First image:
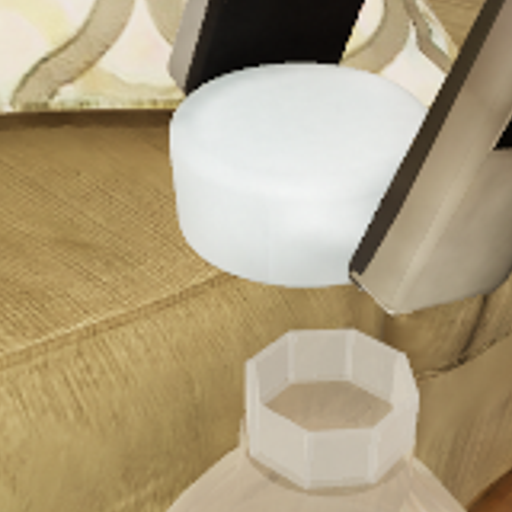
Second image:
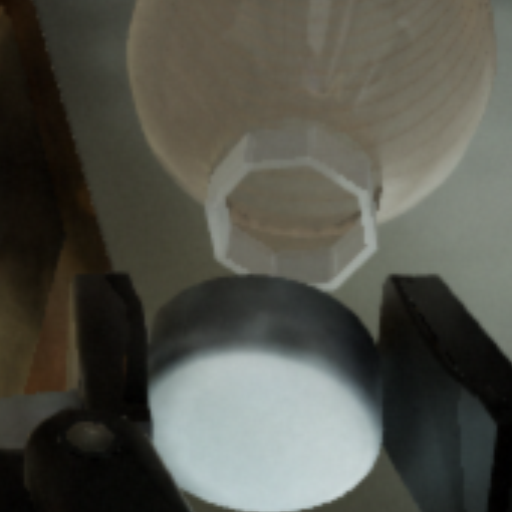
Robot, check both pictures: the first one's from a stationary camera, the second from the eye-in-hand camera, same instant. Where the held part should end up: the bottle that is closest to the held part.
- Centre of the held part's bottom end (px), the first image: (306, 213)
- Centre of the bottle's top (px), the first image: (331, 378)
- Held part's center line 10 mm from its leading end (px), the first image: (304, 138)
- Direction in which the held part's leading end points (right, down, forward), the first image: [-0.04, 0.77, 0.64]
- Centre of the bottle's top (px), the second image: (290, 227)
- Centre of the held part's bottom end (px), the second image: (258, 361)
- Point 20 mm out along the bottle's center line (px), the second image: (284, 313)
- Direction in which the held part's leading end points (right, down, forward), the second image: [0.23, -0.55, 0.80]
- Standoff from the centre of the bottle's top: 26.0 mm
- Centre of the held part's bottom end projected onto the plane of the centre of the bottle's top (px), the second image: (268, 246)
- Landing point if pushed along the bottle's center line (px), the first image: (298, 378)

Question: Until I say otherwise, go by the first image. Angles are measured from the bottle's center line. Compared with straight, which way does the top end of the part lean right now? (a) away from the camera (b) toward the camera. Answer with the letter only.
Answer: b

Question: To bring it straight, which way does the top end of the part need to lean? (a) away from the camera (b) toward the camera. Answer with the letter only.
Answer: a

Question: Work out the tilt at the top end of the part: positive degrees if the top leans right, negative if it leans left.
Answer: -3°

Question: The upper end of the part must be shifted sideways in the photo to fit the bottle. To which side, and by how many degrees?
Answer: Right, 3°

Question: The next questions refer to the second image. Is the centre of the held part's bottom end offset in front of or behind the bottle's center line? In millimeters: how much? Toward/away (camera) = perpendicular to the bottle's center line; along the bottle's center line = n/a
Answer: 3.6 mm behind

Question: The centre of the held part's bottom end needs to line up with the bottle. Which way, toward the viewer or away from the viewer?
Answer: Toward
